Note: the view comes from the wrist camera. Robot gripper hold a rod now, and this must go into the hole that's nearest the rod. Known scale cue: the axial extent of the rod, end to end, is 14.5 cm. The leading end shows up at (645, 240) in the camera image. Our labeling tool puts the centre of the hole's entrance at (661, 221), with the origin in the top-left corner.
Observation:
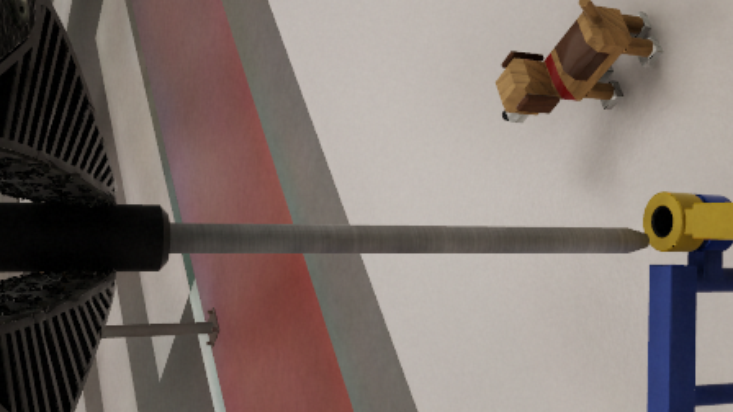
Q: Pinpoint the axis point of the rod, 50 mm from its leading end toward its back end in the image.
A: (448, 239)
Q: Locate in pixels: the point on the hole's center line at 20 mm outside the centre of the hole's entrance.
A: (593, 219)
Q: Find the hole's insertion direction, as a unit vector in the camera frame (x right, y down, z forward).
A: [0.88, 0.04, 0.47]
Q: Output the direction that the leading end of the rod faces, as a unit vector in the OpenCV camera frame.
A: [0.93, 0.02, 0.37]
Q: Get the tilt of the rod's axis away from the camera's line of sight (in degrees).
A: 56°
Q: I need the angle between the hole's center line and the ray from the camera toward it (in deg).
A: 49°
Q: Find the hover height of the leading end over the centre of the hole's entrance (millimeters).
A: 2.7 mm
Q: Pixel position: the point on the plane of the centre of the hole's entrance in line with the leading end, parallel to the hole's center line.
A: (654, 240)
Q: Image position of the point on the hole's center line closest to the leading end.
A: (652, 221)
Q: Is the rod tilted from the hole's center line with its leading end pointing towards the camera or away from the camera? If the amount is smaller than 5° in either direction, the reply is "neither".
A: towards
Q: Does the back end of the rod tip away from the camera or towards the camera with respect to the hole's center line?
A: away
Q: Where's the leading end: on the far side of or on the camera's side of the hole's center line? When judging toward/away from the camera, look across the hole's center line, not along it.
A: far side
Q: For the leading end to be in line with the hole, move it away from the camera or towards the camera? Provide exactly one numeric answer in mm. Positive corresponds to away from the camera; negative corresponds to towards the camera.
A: -2.5
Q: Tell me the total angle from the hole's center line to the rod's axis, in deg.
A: 7°
